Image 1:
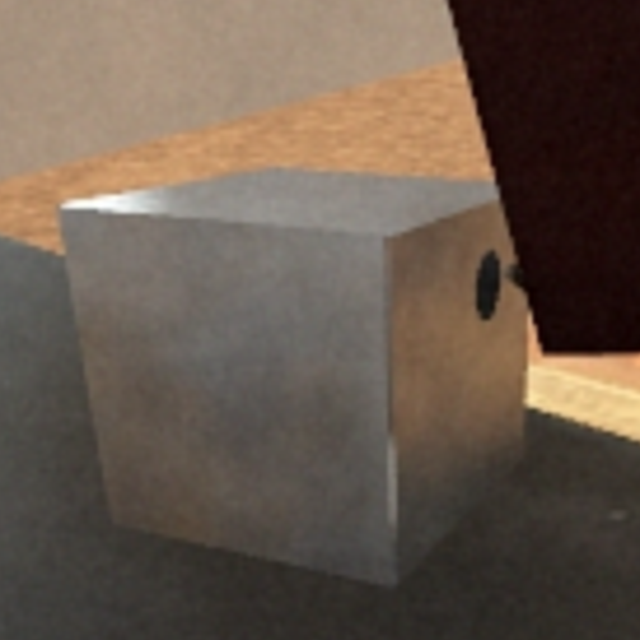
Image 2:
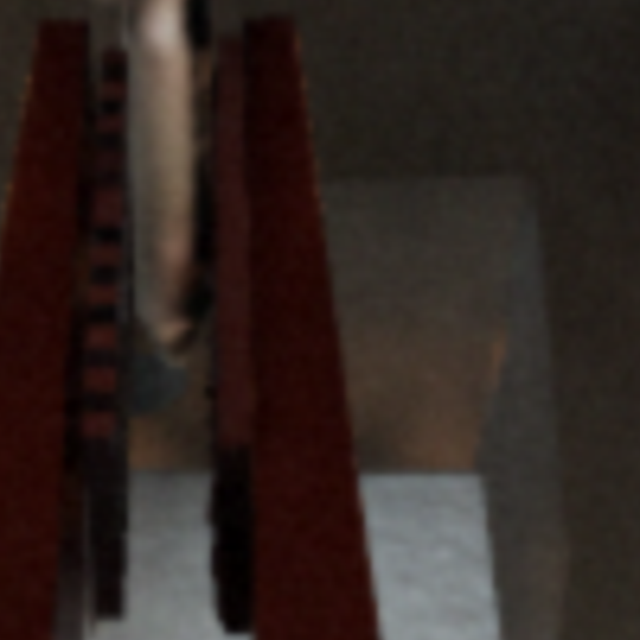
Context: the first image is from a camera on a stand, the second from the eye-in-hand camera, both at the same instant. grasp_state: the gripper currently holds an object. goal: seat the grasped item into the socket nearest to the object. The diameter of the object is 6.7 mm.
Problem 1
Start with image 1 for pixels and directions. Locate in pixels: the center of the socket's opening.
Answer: [488, 286]
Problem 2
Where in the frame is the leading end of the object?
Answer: [507, 272]
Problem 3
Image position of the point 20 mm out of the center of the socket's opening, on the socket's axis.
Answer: [621, 300]
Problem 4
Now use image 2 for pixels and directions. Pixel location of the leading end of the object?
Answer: [175, 361]
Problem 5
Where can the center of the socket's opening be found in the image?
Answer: [130, 384]
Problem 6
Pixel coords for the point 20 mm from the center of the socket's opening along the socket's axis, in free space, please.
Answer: [89, 190]
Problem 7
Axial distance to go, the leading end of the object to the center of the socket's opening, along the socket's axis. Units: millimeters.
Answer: 5 mm
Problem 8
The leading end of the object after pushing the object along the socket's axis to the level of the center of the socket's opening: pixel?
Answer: [184, 408]
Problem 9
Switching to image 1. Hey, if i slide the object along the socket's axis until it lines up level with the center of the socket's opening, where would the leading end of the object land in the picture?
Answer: [474, 268]
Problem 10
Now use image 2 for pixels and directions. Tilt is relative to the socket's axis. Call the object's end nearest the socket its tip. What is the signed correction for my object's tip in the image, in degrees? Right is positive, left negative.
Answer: 8.1°
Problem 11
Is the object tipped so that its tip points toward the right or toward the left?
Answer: Its tip points toward the left.
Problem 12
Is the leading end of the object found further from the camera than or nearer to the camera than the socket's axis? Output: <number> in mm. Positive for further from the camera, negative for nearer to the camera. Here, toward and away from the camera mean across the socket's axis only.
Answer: -5
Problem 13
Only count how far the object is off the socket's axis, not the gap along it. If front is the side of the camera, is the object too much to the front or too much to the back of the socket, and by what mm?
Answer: Too much to the front, 5 mm.
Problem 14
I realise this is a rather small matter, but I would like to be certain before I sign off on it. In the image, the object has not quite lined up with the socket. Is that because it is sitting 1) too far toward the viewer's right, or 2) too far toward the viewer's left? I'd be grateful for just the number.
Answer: 1
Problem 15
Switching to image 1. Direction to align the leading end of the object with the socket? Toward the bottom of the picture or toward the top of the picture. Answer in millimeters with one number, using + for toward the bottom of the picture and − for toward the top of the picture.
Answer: 2
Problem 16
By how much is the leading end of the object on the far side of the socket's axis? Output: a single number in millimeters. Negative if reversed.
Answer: -6
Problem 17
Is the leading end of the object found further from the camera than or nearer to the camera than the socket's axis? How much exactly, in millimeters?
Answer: Nearer, 6 mm
